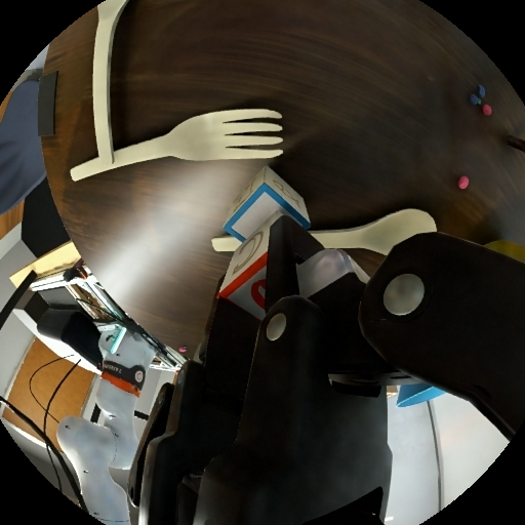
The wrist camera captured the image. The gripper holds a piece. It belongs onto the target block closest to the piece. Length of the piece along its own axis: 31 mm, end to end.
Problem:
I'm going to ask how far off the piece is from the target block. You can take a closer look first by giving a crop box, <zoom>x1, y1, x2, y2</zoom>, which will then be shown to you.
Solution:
<zoom>200, 130, 380, 310</zoom>
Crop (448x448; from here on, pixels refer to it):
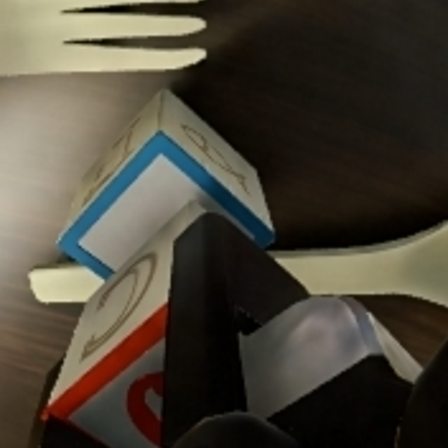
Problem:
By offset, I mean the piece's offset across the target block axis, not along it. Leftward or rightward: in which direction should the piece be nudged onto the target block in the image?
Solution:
Leftward
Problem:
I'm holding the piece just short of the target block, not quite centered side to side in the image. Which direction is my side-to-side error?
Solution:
Rightward.
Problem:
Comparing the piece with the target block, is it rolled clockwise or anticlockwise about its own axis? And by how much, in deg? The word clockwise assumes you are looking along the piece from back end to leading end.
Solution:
0 deg
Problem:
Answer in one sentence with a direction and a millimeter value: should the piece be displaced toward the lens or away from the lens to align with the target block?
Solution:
It should be displaced 10.3 mm toward the lens.
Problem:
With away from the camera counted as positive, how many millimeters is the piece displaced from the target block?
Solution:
10.3 mm
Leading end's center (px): x=196, y=303
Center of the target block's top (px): x=164, y=242
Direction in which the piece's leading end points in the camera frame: [0.13, -0.59, 0.80]
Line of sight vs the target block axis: 31 deg
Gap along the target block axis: 3.4 mm
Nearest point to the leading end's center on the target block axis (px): x=163, y=252
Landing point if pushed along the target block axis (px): x=196, y=291
